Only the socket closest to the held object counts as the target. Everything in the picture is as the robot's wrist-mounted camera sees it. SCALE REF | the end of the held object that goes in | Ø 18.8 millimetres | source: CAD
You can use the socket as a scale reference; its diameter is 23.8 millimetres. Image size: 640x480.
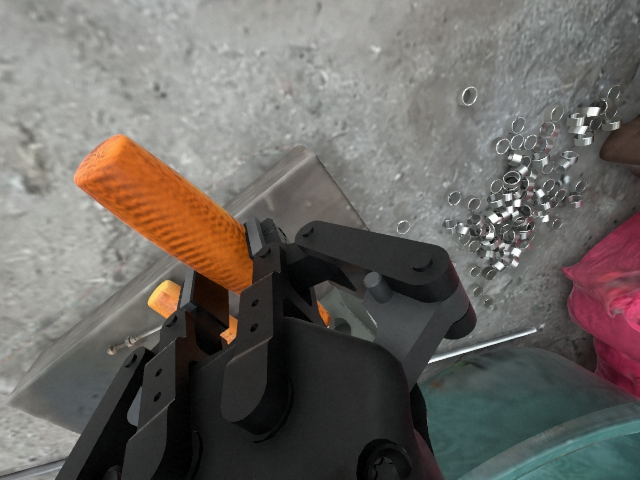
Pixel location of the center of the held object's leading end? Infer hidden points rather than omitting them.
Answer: (325, 325)

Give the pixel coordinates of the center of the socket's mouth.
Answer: (336, 333)

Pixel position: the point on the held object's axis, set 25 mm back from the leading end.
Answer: (311, 314)

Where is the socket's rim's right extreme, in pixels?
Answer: (351, 331)

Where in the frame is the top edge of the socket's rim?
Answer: (336, 317)

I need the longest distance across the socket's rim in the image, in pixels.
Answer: 32

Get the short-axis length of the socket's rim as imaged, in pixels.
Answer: 28

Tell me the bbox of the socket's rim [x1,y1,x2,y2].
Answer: [322, 317, 351, 349]

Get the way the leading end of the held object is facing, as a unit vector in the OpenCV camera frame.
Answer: [0.42, 0.51, 0.75]

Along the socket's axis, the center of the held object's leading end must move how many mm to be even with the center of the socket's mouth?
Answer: 3.2 mm

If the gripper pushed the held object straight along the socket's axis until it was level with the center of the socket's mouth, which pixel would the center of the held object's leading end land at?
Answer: (327, 326)

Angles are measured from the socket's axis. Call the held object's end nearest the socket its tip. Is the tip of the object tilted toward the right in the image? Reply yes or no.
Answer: no

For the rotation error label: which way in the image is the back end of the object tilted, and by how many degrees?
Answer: Right, 2.0°

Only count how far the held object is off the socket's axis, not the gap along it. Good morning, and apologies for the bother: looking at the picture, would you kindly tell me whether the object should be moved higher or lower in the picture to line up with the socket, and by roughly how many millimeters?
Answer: Lower, by 6.3 mm

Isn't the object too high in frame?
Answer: Yes
